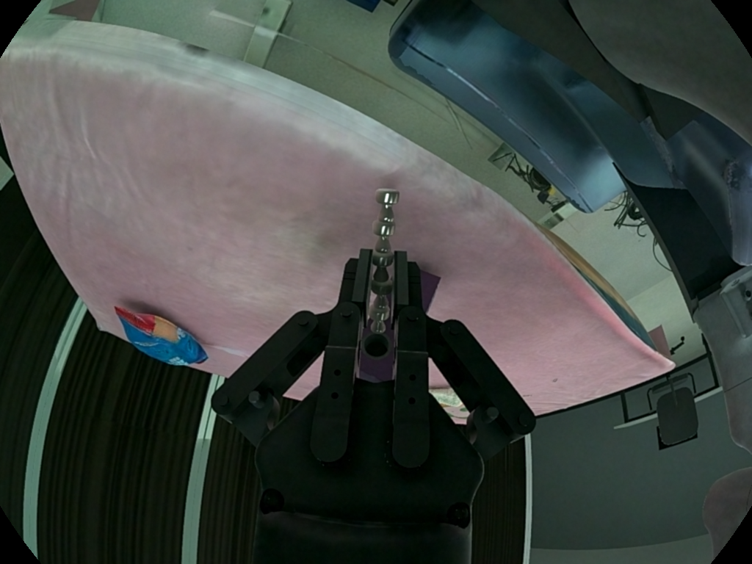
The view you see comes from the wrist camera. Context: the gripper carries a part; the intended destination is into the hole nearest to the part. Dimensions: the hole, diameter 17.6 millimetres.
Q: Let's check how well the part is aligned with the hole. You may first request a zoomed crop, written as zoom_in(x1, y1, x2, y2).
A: zoom_in(280, 230, 440, 390)
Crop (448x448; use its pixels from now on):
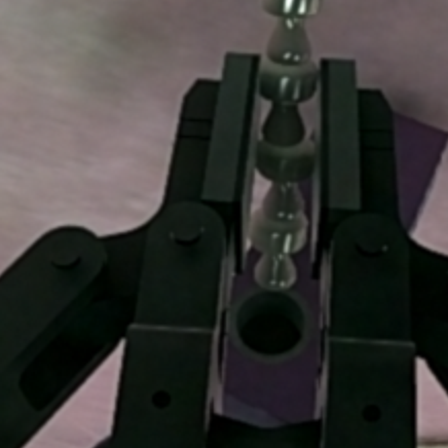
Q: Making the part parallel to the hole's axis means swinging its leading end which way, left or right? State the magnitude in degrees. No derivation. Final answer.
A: Right, 1°
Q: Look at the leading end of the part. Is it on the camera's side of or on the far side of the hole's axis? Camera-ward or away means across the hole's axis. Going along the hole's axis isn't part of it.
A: Camera's side
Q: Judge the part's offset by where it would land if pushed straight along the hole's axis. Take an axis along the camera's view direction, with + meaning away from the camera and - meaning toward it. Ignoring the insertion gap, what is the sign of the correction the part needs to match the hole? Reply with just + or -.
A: +
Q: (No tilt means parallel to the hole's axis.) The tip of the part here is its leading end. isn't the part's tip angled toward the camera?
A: yes
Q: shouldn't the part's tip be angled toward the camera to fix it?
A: no
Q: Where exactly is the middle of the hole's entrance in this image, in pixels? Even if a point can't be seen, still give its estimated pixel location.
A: (270, 322)
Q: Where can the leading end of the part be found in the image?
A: (274, 281)
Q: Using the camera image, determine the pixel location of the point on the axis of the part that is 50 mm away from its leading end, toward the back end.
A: (286, 57)
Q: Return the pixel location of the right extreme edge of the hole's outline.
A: (305, 323)
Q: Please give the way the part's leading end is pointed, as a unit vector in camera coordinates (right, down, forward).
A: [-0.04, 0.91, 0.42]
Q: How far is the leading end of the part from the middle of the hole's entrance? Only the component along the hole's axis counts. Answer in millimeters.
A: 35 mm
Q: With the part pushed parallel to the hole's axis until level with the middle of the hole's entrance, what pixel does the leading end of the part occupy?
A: (272, 340)
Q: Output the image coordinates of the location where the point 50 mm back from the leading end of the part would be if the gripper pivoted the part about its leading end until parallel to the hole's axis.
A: (279, 151)
